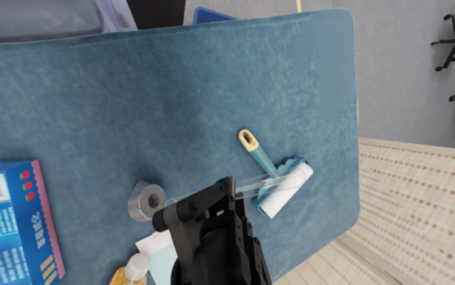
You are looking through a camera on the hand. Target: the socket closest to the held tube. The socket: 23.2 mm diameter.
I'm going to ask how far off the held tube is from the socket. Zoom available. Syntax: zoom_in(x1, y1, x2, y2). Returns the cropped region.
zoom_in(110, 160, 210, 260)
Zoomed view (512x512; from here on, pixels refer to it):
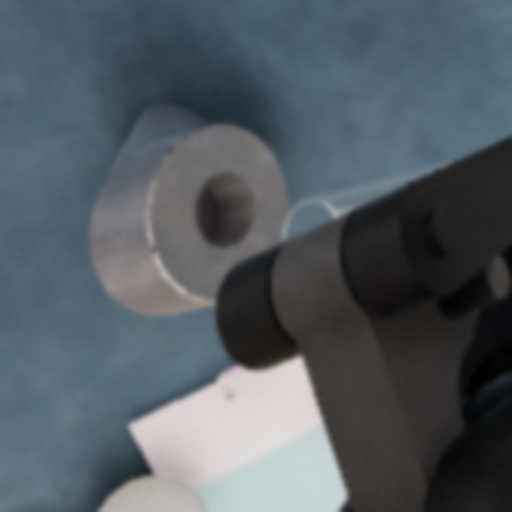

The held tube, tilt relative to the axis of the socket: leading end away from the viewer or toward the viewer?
Away
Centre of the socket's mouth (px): [226, 208]
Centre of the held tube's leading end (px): [311, 232]
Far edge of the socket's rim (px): [254, 202]
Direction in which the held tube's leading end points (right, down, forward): [-0.82, 0.34, 0.46]
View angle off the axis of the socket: 43°
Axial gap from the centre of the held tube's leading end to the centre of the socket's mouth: 33.0 mm
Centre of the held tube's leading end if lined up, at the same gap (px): [306, 186]
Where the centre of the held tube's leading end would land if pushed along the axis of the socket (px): [229, 253]
